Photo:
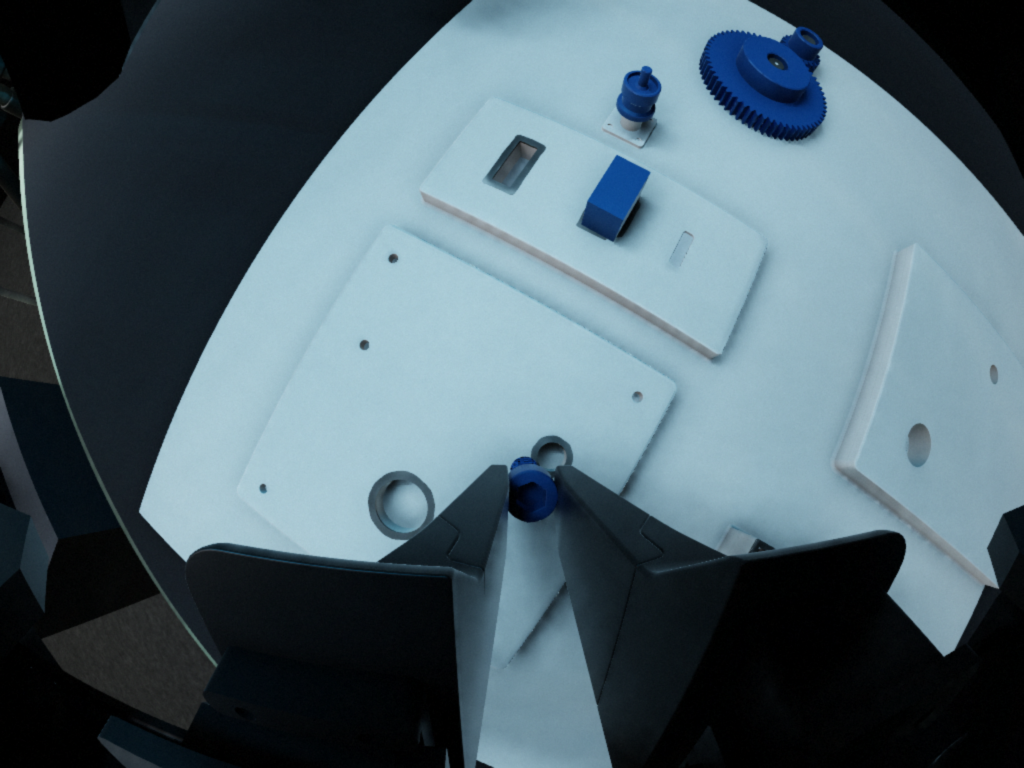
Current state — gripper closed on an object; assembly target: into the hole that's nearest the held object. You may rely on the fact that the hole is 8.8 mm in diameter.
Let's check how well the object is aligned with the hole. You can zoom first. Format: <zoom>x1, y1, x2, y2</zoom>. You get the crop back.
<zoom>470, 400, 610, 540</zoom>
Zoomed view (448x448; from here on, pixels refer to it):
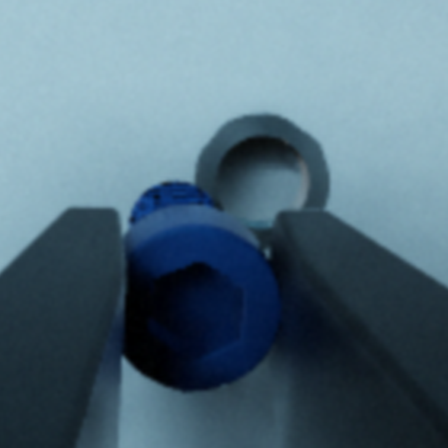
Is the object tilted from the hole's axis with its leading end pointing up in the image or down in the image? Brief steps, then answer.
Leading end at (173,223)
20 mm back along its center line: (189,276)
If it were straight, that would be at (171,246)
The difference has a component of 30.4 px down in the image
At about 12.65 px/mm, that's 30.4 / 12.65 = 2.4 mm
Its rear end leans asin(2.4 / 20) = 7° that way, so its leading end points up in the image
Final answer: up
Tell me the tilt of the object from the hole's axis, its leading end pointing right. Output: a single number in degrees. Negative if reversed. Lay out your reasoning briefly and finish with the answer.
Leading end at (173,223)
20 mm back along its center line: (189,276)
If it were straight, that would be at (171,246)
The difference has a component of 17.7 px right
At about 12.84 px/mm, that's 17.7 / 12.84 = 1.4 mm
Its rear end leans asin(1.4 / 20) = 4° that way, so its leading end points left
Final answer: -4
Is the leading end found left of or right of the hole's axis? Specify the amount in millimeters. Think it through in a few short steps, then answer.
Leading end at (173,223), hole at (262,182)
Gap along the axis ≈ 2.8 mm
Pushed straight in, it lands at (174,220)
Its miss has a component of 88.3 px left
Scale that way ≈ 10.69 px/mm
Offset = 88.3 / 10.69 = 8.3 mm
Final answer: 8.3 mm left
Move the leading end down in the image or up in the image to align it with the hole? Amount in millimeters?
3.6 mm up
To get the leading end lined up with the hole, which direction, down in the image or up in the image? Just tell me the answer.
up
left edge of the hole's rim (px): (215,182)
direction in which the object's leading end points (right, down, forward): [-0.03, -0.02, 1.00]
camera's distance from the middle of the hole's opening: 13.6 cm
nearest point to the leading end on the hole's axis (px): (264,184)
